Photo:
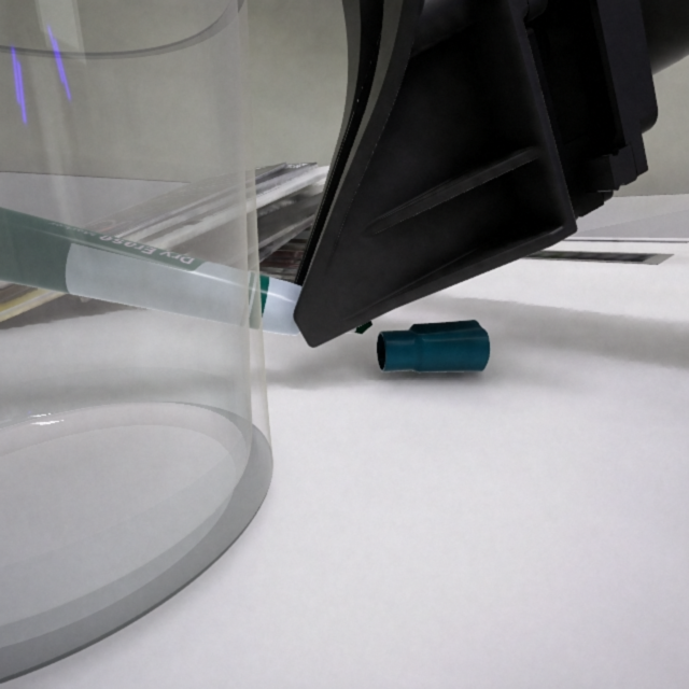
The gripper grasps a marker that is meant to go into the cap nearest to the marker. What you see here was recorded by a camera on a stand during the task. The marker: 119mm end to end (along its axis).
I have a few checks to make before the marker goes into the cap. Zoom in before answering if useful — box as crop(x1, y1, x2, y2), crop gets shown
crop(320, 240, 460, 380)
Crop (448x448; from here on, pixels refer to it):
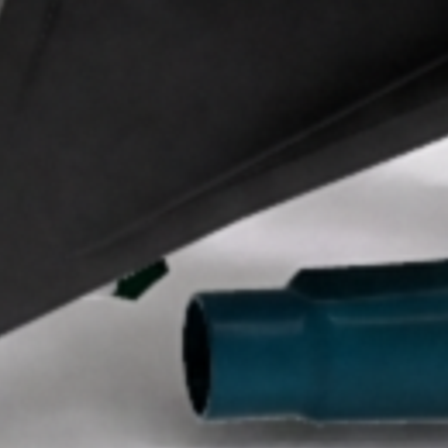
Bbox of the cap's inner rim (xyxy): [183, 299, 210, 415]
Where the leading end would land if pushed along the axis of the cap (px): [197, 272]

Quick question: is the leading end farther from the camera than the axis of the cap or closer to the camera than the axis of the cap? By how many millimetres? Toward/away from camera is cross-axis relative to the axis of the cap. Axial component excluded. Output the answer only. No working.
Closer, 2.1 mm

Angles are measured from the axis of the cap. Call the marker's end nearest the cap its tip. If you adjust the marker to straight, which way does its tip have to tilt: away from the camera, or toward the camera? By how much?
Toward the camera, 8 degrees

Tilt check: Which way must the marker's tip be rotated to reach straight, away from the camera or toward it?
The tip must be rotated 8° toward the camera.
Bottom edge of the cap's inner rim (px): [199, 416]
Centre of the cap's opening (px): [196, 357]
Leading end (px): [161, 274]

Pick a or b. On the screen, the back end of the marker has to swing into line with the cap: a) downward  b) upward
a

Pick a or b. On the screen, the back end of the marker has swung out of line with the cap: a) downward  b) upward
b
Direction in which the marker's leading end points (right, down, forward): [0.94, 0.20, 0.28]

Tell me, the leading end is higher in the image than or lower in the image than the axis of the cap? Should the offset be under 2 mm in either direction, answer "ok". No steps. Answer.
Higher
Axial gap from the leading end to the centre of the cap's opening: 3.8 mm
